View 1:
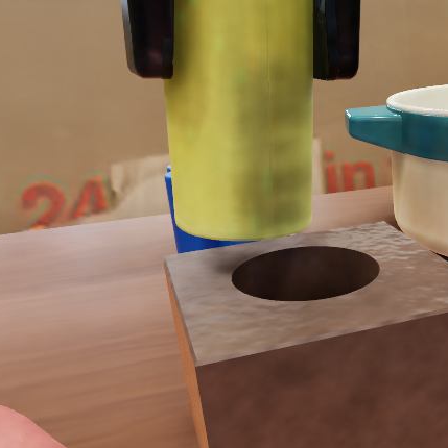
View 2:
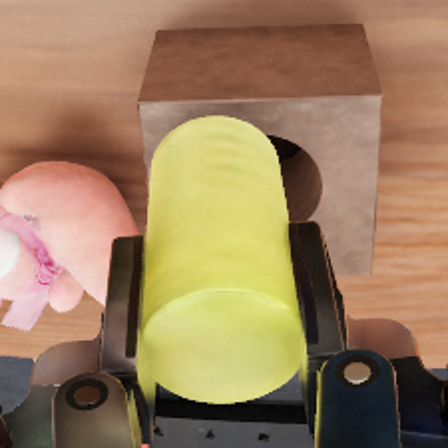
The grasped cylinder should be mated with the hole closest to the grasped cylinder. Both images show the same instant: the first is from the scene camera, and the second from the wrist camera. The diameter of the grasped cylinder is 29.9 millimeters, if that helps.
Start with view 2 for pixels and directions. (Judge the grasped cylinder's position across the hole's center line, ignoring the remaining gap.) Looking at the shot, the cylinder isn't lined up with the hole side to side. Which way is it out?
Left
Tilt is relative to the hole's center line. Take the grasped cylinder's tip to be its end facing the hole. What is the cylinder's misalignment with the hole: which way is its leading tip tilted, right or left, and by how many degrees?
Left, 4.4 degrees
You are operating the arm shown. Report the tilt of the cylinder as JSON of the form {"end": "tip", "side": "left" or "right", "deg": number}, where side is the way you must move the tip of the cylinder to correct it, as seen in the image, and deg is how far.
{"end": "tip", "side": "right", "deg": 4.4}
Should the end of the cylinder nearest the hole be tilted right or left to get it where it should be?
right
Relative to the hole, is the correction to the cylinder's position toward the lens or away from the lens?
Away from the lens
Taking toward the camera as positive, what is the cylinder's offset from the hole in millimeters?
11 mm
